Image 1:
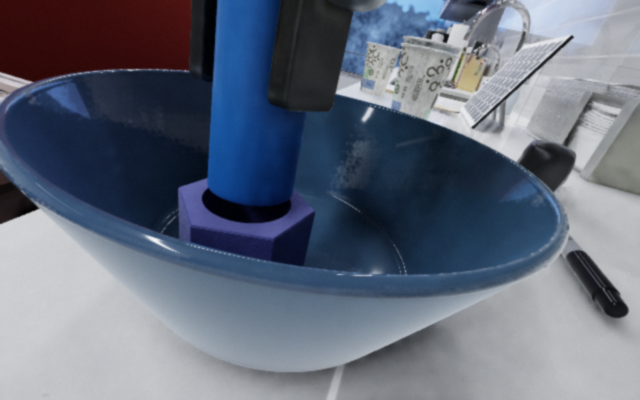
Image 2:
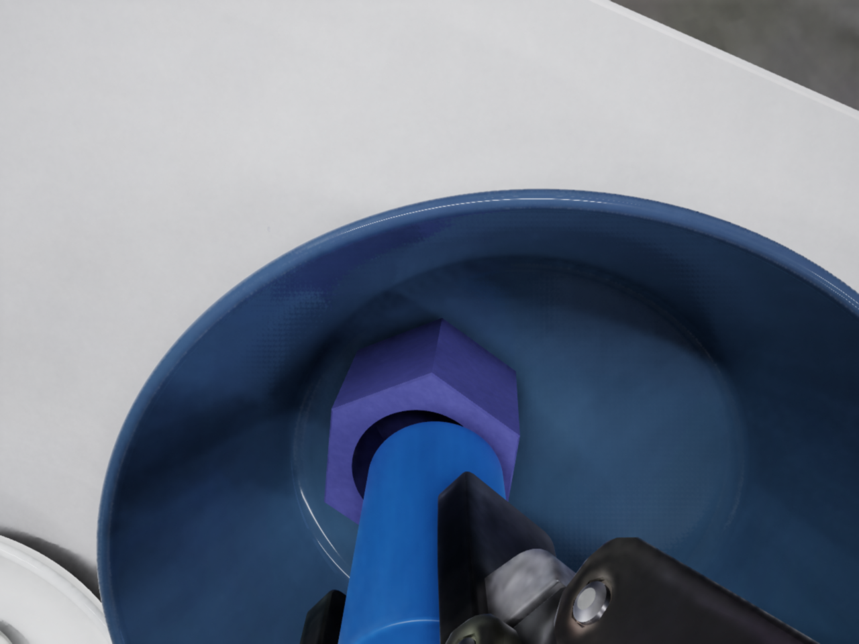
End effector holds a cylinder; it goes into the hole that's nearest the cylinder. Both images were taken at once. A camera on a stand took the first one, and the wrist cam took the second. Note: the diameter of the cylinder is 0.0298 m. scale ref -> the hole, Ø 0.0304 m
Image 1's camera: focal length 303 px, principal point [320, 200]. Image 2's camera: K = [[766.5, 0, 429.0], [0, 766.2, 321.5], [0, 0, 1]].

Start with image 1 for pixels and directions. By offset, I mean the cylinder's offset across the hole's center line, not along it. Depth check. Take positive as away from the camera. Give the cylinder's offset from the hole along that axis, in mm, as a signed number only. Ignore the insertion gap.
+3.9
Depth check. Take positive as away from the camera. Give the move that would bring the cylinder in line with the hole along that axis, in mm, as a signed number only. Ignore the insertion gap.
-3.9
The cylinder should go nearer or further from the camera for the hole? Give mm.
Nearer, 3.9 mm.
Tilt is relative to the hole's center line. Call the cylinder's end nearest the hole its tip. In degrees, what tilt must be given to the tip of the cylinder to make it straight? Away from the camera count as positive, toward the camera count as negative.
+3.3°
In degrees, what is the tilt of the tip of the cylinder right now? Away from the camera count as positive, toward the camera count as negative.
-3.3°
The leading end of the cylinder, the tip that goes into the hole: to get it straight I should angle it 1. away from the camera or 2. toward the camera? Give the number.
1
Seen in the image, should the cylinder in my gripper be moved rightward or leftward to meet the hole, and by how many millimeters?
Leftward, 0.7 mm
